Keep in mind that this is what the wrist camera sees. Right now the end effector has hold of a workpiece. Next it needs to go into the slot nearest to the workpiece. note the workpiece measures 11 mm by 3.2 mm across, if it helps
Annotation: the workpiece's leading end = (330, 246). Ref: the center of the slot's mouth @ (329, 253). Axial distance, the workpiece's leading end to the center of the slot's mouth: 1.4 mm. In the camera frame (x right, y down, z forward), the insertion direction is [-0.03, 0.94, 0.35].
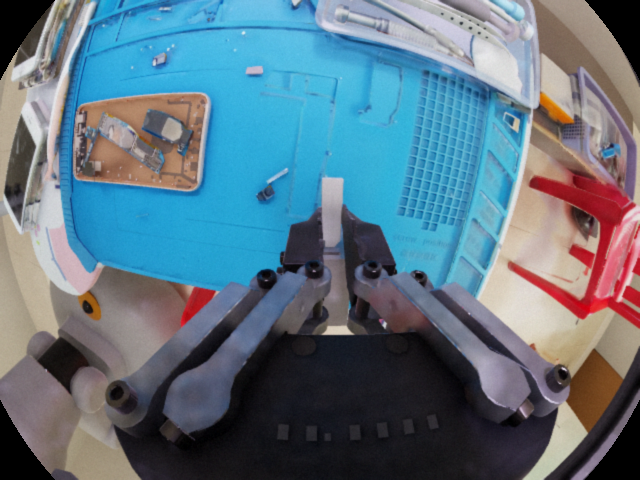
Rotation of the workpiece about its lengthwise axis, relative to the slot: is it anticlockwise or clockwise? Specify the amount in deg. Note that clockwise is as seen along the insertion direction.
clockwise, 1.0 degrees
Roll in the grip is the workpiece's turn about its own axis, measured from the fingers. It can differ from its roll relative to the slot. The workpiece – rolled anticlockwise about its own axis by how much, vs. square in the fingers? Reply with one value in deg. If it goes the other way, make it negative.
0.7
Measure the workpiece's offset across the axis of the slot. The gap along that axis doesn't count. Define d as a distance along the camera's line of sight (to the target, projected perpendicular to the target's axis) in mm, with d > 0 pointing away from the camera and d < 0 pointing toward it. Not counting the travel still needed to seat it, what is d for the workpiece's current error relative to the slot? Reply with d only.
6.7
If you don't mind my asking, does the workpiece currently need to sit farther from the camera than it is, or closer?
closer
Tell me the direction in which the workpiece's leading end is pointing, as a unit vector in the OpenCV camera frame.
[-0.02, 0.93, 0.36]
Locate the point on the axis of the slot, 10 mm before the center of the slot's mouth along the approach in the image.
(330, 235)
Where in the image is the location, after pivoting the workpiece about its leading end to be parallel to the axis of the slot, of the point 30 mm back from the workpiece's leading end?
(332, 192)
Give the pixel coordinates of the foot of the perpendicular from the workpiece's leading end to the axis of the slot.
(329, 251)
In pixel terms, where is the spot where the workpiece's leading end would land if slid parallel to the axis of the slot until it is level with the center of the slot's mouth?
(330, 248)
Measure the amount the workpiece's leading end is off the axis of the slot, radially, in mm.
6.7 mm
